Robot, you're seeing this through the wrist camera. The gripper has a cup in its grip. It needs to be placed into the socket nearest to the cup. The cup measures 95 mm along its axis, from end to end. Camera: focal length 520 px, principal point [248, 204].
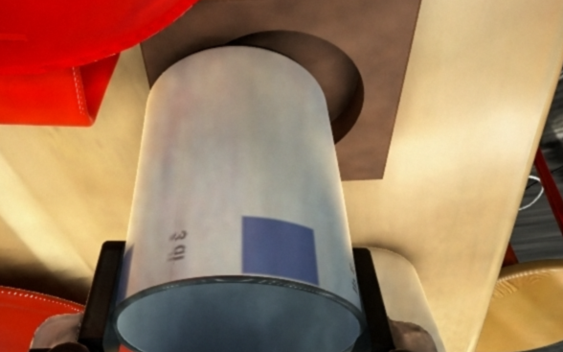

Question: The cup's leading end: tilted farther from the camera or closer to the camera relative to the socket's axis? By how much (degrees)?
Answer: Closer, 4 degrees

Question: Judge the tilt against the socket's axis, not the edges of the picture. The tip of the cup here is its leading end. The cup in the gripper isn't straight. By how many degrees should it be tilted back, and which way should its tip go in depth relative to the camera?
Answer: 4°, tip away from the camera

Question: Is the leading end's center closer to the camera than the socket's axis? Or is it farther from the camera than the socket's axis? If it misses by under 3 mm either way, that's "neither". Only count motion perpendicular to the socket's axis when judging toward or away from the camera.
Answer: neither

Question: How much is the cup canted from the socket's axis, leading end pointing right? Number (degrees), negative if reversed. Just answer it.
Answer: +1

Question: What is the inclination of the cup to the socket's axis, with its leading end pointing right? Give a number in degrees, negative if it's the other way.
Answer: +1
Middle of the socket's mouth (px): [274, 105]
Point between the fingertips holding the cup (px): [236, 244]
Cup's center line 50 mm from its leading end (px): [236, 212]
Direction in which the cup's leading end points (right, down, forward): [-0.01, -0.80, 0.60]
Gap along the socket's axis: 2.7 mm
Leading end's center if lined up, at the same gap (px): [274, 109]
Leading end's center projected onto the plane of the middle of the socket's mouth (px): [236, 105]
